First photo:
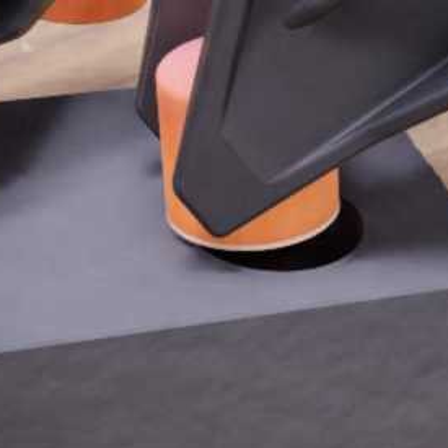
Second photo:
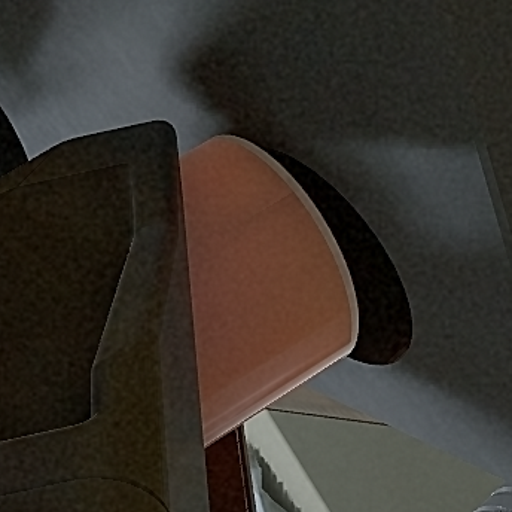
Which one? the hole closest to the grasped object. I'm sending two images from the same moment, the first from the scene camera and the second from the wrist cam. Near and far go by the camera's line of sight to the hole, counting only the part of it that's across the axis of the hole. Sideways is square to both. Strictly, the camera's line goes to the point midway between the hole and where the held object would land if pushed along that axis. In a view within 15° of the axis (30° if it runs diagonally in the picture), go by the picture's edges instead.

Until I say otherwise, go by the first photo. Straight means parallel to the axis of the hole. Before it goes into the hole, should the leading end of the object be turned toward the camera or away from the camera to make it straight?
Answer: away
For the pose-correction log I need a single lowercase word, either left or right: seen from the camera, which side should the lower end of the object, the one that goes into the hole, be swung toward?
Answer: left
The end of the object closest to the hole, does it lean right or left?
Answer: It leans right.
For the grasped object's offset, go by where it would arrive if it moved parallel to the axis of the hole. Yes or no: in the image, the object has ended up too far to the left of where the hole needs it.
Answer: Yes
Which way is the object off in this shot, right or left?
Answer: It's off to the left.
